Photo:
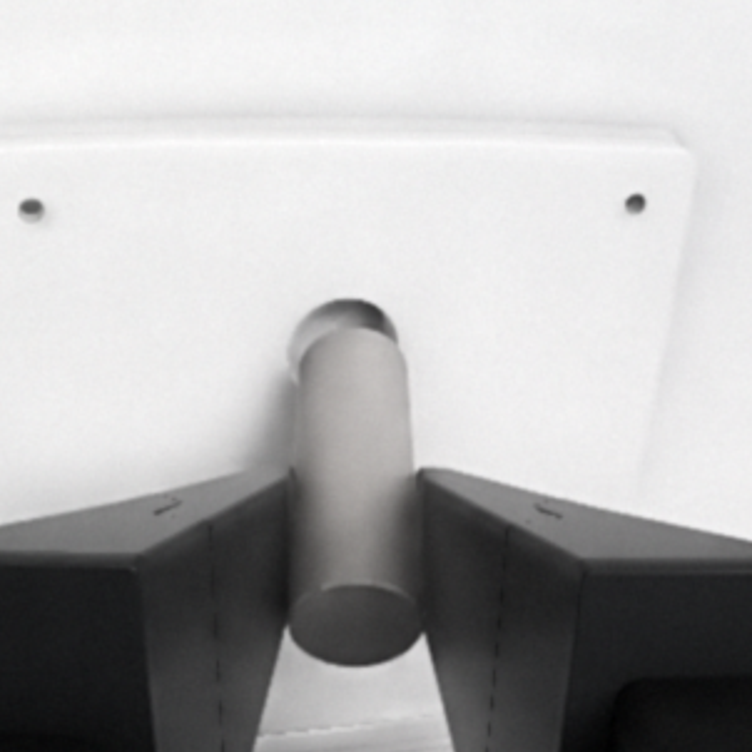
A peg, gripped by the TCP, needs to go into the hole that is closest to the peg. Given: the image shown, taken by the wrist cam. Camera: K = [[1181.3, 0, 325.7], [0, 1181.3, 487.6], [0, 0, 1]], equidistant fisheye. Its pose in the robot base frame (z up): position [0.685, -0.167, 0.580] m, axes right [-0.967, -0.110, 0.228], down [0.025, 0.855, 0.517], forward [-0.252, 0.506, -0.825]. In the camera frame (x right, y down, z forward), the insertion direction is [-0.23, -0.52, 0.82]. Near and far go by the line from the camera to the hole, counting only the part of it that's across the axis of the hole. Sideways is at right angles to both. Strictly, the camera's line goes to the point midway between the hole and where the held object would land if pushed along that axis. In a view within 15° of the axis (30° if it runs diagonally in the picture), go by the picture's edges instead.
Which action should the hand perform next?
Tilt the peg's rear end 17 degrees right and 4 degrees closer to the camera, pivoting on its leading end. Shift the peg 0.6 mm closer to the camera. Then push it straight in.

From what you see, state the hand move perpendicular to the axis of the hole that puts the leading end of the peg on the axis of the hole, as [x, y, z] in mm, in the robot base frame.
[0.2, -0.6, 0.0]

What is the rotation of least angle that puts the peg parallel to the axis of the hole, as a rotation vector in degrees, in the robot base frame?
[12, -12, 0]

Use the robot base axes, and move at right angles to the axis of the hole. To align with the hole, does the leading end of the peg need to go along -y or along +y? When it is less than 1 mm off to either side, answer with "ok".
ok

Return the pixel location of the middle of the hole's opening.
(343, 351)

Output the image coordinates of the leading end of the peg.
(353, 370)

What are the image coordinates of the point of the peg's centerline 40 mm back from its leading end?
(355, 570)

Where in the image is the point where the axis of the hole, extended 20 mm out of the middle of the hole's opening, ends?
(378, 413)

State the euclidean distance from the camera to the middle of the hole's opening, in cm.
17.8 cm

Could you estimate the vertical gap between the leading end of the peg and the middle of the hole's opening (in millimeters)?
5.4 mm

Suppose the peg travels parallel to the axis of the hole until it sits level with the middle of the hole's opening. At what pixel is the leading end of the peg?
(344, 355)

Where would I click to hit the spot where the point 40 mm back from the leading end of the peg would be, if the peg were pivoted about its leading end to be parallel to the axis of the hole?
(436, 517)

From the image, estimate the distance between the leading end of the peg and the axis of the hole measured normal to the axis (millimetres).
0.6 mm
